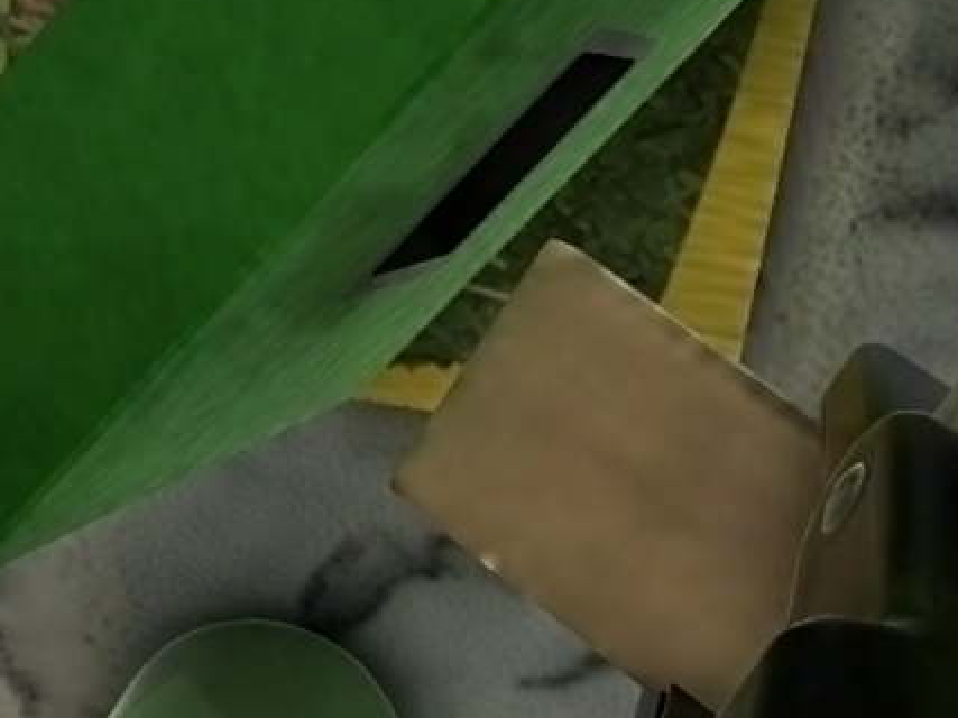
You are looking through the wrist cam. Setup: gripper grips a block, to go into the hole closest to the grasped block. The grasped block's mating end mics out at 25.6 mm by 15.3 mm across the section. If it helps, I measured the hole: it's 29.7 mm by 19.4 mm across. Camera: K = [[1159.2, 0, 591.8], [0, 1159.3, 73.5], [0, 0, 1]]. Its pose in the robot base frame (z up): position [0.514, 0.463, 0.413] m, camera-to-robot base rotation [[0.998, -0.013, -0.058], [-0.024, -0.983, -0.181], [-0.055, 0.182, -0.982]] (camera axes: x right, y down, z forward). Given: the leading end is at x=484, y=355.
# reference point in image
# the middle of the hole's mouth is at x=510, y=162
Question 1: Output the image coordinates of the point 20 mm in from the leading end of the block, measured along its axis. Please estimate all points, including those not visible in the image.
x=670, y=486

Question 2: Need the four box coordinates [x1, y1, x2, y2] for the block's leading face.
[382, 232, 570, 487]

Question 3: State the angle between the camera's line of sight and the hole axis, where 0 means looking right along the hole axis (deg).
77

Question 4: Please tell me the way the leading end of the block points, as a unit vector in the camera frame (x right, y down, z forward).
[-0.83, -0.53, 0.19]

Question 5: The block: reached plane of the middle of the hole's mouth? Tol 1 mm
No

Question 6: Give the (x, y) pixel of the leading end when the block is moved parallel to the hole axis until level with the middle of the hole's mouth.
x=395, y=252

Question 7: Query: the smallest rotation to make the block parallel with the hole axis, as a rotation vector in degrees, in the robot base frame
[0, -6, -12]

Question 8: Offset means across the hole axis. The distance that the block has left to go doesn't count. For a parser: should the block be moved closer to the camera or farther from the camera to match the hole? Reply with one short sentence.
It should be moved farther from the camera.

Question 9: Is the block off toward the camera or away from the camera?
toward the camera

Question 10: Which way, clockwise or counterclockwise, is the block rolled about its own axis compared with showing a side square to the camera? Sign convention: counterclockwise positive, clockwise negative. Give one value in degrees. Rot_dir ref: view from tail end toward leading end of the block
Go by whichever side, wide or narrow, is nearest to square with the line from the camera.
7

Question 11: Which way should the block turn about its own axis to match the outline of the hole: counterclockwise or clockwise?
Counterclockwise

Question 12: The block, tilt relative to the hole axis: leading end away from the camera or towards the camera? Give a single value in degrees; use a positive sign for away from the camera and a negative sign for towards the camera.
1

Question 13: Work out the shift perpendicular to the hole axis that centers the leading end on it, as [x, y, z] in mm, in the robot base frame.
[9.9, 6.3, -8.2]

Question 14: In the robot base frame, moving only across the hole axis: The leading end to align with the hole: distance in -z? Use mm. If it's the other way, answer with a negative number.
8.2

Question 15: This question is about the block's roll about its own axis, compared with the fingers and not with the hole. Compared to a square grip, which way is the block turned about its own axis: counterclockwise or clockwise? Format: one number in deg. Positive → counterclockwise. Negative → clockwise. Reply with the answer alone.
-15

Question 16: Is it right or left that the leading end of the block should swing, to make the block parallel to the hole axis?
Right

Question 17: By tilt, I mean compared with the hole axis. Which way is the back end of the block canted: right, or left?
It's canted right.
